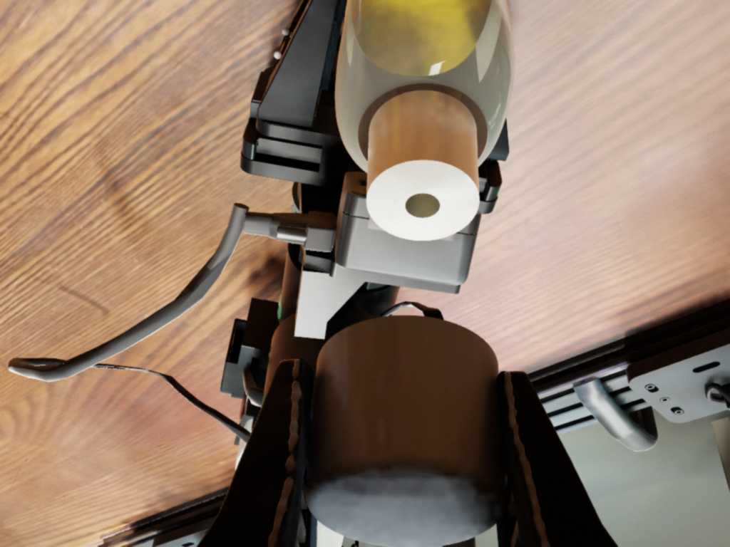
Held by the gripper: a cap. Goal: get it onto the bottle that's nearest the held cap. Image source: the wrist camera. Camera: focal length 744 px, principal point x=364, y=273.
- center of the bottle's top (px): x=422, y=205
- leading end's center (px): x=406, y=370
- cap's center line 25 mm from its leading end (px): x=405, y=504
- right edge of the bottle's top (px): x=480, y=205
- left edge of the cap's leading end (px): x=317, y=369
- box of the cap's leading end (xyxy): [317, 315, 498, 416]
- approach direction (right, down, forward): [0.05, -0.77, 0.64]
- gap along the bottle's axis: 50.8 mm
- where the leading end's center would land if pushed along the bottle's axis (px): x=410, y=175
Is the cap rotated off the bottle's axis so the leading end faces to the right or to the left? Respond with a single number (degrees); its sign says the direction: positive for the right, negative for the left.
0
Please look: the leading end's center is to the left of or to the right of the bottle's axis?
left
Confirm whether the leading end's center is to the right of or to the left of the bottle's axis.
left
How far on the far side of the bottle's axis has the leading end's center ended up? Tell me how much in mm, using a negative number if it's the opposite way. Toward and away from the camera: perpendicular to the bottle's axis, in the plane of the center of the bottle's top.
-9.3
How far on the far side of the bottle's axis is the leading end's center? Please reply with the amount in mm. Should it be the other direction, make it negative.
-9.3
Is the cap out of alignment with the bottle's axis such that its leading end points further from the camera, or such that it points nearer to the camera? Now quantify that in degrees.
further, 1°
